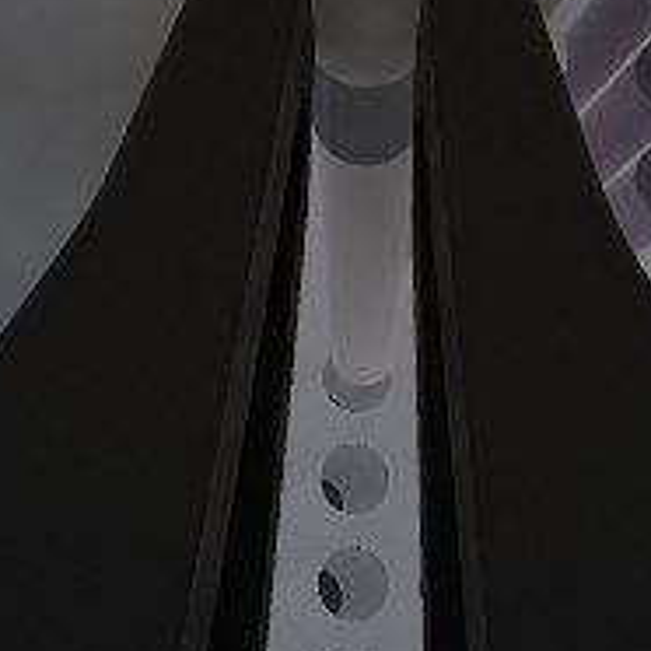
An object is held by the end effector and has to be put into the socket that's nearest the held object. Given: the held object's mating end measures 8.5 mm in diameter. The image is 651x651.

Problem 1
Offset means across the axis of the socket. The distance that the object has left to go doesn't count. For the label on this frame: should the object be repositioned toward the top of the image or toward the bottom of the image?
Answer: Bottom
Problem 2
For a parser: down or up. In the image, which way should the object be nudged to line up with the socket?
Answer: down
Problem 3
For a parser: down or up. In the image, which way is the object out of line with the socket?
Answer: up
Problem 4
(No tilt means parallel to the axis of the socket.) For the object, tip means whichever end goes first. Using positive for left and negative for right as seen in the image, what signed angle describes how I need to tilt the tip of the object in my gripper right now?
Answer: 8.9°
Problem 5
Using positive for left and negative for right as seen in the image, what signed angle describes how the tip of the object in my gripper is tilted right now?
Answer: -8.9°
